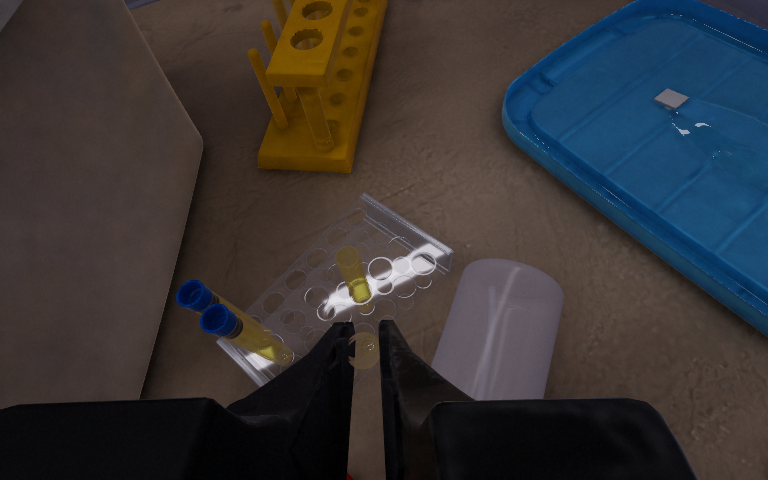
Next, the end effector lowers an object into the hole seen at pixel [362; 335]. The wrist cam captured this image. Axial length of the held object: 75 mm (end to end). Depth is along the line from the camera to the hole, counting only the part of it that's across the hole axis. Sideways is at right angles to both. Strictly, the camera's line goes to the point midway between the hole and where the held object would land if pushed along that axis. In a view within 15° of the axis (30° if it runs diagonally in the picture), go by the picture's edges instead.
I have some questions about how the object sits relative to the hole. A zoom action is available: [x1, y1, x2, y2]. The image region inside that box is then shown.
[320, 290, 440, 410]
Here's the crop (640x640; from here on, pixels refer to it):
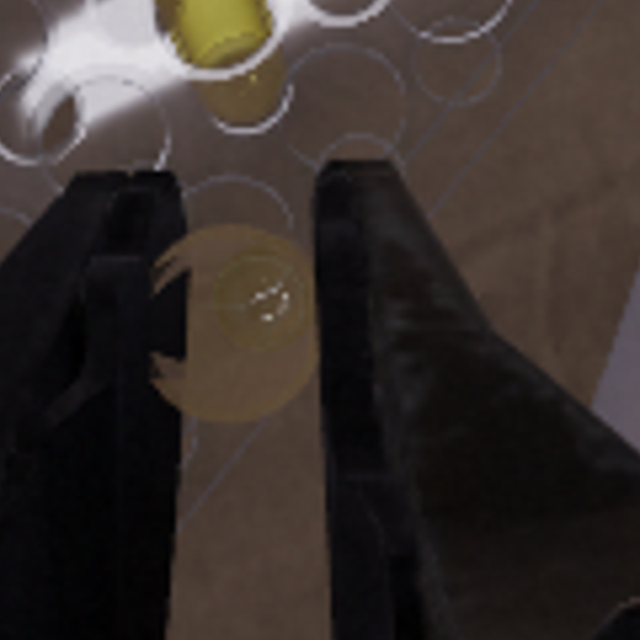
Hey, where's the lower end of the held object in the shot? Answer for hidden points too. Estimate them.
(266, 296)
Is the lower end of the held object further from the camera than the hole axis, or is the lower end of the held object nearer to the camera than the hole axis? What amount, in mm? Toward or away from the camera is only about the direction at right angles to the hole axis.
10.1 mm nearer
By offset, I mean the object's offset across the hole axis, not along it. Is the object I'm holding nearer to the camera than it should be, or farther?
It's nearer than it should be.
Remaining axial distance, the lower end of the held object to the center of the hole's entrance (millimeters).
11.1 mm
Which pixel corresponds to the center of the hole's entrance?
(227, 241)
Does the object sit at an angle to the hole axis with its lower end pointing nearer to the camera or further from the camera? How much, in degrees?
16° further
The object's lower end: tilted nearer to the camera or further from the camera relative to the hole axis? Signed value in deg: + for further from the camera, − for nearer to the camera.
16
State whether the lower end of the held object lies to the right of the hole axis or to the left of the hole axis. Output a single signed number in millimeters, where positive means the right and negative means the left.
1.2
